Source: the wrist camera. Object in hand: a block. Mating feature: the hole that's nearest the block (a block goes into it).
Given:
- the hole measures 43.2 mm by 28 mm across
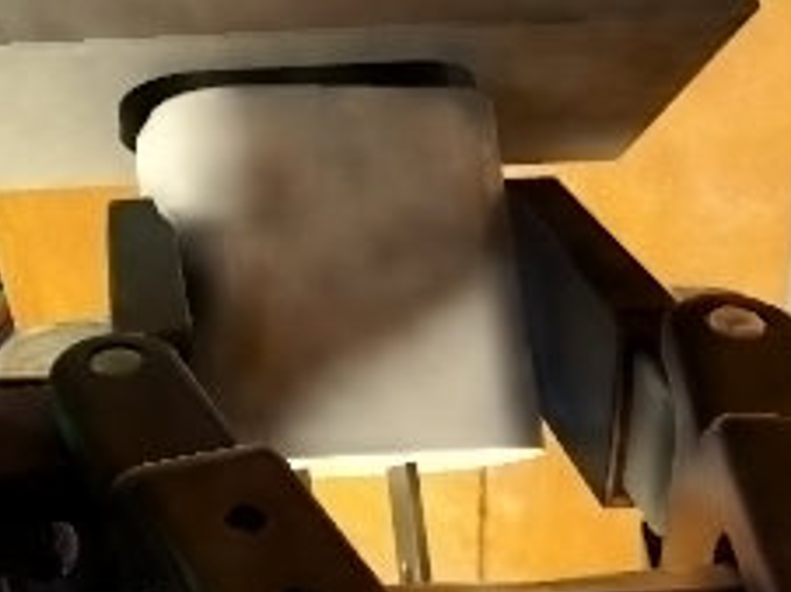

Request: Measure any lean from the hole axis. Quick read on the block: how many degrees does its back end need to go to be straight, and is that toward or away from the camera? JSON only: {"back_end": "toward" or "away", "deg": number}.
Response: {"back_end": "toward", "deg": 4}
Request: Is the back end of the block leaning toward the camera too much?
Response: No
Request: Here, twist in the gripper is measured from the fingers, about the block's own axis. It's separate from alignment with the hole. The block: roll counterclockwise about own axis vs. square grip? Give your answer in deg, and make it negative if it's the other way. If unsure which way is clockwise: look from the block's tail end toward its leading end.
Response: -10
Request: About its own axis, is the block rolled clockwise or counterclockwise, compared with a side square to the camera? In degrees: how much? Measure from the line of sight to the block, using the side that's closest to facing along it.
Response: Clockwise, 20 deg
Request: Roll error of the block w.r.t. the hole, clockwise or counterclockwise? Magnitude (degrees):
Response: Clockwise, 10 deg
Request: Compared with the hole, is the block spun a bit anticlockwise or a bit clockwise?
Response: clockwise
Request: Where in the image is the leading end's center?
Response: [310, 124]
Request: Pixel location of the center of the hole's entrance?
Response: [292, 114]
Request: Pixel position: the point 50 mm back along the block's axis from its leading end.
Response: [357, 545]
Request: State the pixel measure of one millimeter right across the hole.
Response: 8.1
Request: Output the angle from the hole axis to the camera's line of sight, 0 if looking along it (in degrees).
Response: 67 deg
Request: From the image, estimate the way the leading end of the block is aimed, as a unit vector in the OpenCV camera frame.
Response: [-0.06, -0.95, 0.32]
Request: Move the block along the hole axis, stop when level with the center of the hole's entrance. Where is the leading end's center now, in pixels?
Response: [309, 112]
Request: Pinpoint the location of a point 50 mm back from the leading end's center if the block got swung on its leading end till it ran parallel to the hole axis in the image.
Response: [358, 543]
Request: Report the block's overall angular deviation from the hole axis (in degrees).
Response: 4 deg
